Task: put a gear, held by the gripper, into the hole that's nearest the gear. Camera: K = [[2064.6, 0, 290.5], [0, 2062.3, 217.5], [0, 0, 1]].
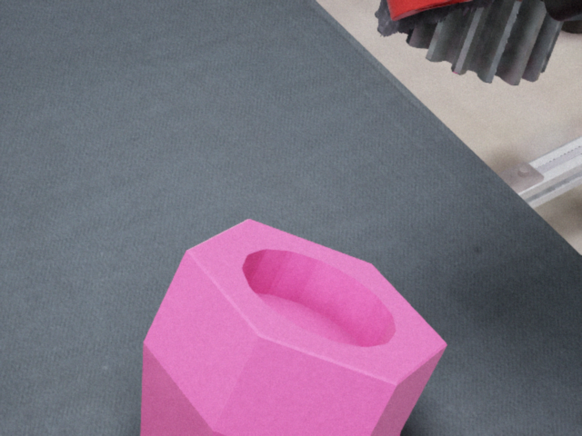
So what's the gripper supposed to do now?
Tilt the gear's rear end 6° to the right and 6° away from the viewer, pivoting on its leading end. Move the gear 6.2 mm to the left and 24.3 mm toward the viewer. Then push it straight in.
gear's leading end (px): (470, 47)
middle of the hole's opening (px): (319, 296)
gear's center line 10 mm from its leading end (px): (482, 15)
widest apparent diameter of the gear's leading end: 153 px
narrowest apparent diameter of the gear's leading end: 59 px
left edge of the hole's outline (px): (244, 258)
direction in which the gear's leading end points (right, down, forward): [-0.28, 0.83, 0.48]
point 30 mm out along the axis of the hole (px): (364, 207)
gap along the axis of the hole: 77.0 mm
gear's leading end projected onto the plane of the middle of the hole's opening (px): (354, 276)
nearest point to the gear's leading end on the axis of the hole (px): (438, 60)
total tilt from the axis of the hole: 9°
